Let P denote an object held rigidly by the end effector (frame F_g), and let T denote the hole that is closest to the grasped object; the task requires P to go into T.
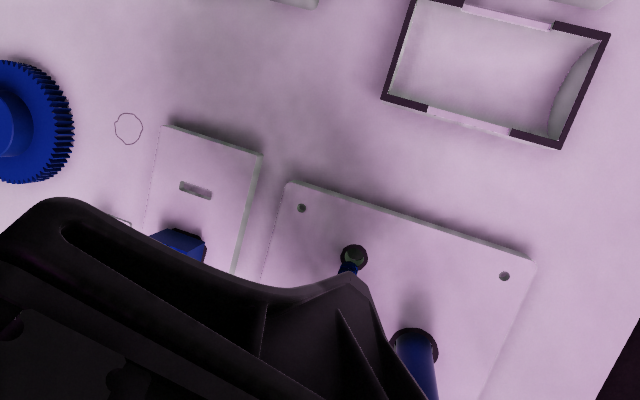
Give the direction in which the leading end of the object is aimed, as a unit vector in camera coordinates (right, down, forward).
[0.24, -0.31, 0.92]

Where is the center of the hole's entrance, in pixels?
(354, 257)

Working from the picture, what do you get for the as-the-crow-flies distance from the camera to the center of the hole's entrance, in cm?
16.7 cm

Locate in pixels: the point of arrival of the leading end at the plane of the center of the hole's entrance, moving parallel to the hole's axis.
(349, 267)

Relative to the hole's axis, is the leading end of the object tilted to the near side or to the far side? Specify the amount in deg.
Can't tell exactly from this view: probably between 39.0° to the near side and 1.0° to the near side. I'd look again from closer, or from another side.

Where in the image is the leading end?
(349, 268)

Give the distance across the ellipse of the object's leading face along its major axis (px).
18 px

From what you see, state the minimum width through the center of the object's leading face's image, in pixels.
16 px

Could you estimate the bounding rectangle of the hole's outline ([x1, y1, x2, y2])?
[344, 248, 363, 266]

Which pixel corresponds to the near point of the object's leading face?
(351, 261)

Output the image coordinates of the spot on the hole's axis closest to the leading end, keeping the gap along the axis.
(353, 259)

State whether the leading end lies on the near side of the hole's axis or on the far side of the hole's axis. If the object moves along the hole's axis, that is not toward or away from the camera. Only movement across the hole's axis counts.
Far side

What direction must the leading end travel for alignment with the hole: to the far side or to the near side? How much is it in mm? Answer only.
Near side, 4.9 mm

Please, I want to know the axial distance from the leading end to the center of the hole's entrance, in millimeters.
2.3 mm
